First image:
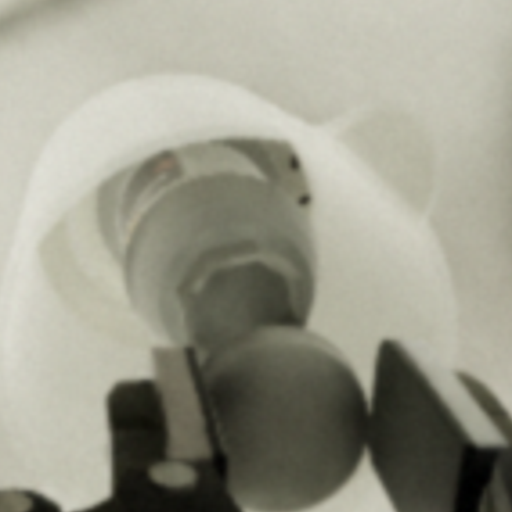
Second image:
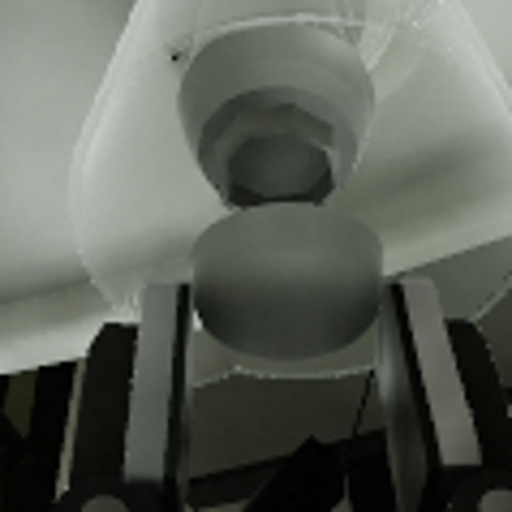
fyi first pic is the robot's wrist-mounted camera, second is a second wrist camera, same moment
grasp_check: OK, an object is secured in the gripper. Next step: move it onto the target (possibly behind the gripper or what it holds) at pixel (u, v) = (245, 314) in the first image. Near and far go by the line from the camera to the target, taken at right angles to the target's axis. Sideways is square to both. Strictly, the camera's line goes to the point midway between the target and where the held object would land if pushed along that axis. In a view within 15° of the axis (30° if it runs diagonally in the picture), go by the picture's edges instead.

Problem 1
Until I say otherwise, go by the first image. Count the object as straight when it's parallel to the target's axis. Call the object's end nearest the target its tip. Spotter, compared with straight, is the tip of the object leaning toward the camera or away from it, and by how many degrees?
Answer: Away from the camera, 9°
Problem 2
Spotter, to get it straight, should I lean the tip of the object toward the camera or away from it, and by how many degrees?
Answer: Toward the camera, 9°
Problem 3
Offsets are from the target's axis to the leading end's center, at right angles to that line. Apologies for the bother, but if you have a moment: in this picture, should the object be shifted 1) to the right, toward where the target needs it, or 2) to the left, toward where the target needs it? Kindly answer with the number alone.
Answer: 1
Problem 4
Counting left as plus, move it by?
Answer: -2.9 mm
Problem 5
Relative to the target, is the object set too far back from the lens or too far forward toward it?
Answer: Too far back from the lens, 4.6 mm.
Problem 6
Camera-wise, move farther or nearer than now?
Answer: Nearer
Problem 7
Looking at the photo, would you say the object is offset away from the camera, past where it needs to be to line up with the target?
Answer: Yes
